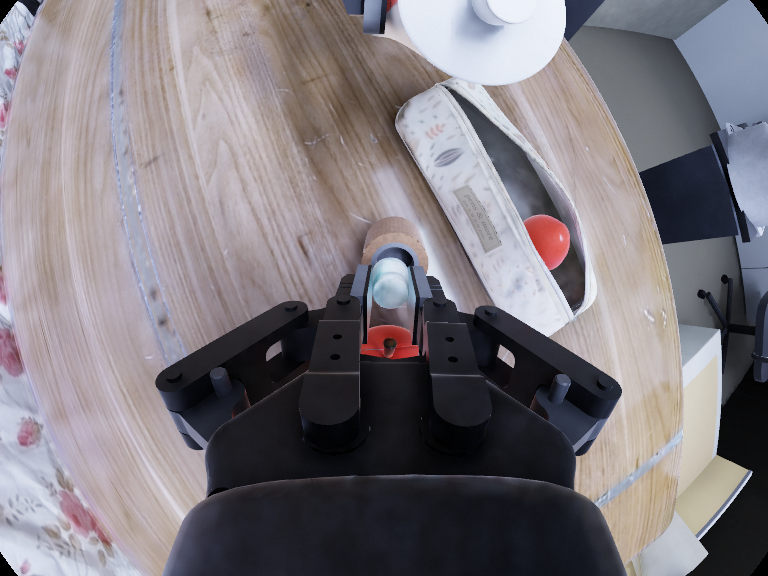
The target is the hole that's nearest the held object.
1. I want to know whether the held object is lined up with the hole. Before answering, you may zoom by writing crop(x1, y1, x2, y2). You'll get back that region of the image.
crop(340, 200, 440, 300)
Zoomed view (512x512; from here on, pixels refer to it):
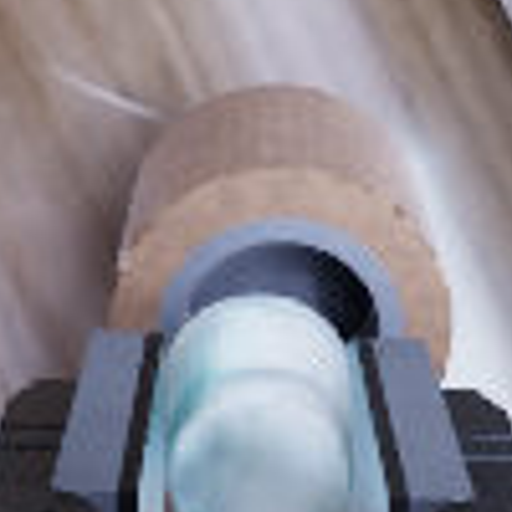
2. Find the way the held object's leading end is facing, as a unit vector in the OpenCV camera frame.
[0.01, -0.46, 0.89]
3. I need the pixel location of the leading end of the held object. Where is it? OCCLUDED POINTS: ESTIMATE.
(257, 382)
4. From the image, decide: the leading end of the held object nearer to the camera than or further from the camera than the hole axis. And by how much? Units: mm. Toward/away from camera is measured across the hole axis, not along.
further, 3.1 mm
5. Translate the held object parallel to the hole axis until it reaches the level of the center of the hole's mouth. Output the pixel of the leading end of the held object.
(257, 363)
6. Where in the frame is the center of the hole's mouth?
(281, 334)
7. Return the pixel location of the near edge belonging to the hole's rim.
(279, 241)
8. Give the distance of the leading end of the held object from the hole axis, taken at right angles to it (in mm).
3.9 mm
